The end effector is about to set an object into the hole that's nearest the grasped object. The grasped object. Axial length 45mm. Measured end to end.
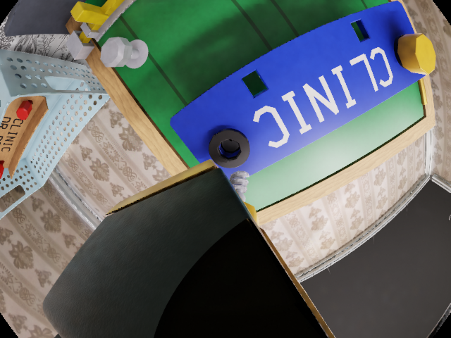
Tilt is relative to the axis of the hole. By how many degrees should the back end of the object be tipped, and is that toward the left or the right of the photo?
6°, toward the right.
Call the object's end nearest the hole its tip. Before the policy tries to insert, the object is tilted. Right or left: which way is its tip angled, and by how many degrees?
Right, 6 degrees
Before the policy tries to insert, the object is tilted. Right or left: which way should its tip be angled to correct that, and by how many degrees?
Left, 6 degrees
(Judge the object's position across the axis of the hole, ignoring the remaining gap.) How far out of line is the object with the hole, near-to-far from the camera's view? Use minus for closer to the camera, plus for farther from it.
+9.8 mm
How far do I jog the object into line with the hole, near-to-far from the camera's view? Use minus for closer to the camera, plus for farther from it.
-9.8 mm
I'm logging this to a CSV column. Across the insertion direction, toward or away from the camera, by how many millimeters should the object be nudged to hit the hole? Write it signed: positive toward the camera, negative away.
9.8
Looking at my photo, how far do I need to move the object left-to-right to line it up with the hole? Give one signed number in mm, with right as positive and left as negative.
-7.7 mm
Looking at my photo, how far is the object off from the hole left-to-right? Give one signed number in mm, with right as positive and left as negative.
+7.7 mm
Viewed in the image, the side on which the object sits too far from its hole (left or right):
Right
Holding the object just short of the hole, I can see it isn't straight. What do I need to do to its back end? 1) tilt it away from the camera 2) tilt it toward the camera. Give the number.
2
